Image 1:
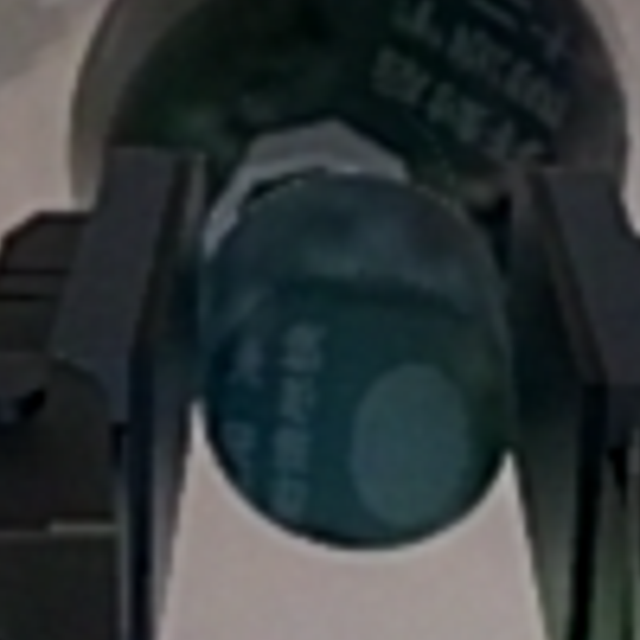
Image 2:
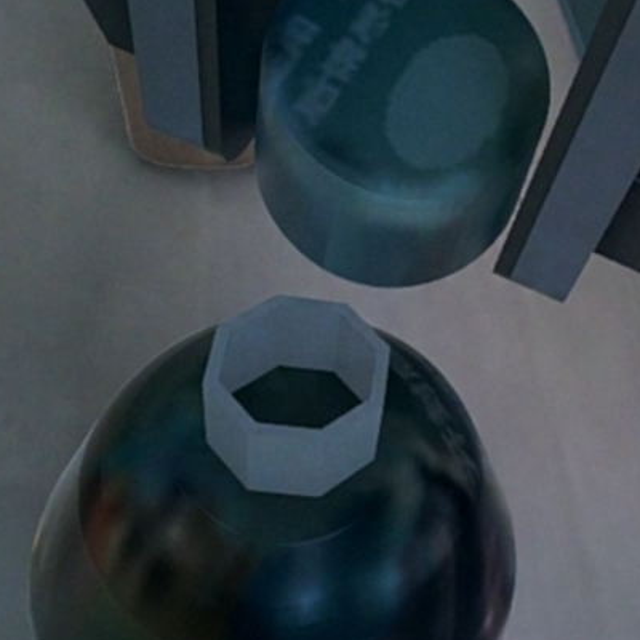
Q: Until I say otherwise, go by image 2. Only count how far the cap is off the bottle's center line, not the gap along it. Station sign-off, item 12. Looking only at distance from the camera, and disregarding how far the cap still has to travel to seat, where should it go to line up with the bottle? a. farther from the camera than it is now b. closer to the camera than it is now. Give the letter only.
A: b
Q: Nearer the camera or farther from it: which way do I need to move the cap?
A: Nearer the camera.
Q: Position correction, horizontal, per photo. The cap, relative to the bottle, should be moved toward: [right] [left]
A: Left
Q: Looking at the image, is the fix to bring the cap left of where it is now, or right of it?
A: The fix is to bring it left.
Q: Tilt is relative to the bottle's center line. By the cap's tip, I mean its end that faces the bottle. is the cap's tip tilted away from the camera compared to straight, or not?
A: yes
